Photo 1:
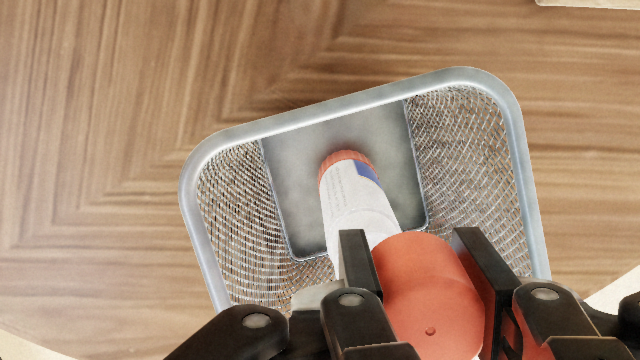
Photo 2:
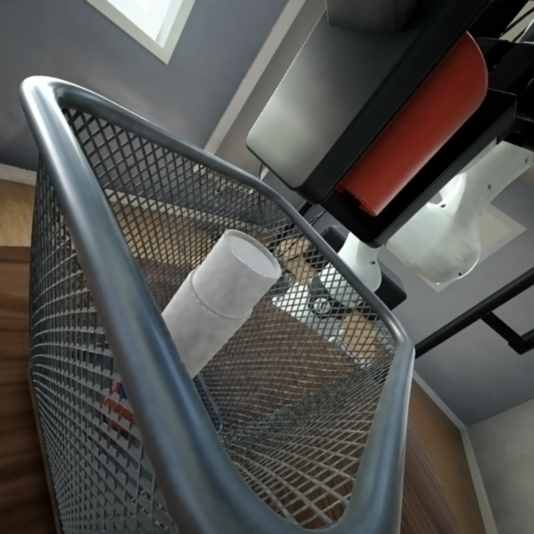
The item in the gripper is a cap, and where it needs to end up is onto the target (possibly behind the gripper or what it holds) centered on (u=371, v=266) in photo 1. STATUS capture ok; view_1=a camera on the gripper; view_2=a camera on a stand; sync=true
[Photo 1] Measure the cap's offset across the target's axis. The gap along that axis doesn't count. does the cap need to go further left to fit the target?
yes
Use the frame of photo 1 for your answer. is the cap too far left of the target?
no
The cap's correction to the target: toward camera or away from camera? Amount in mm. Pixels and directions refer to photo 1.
Away from camera, 7.7 mm.
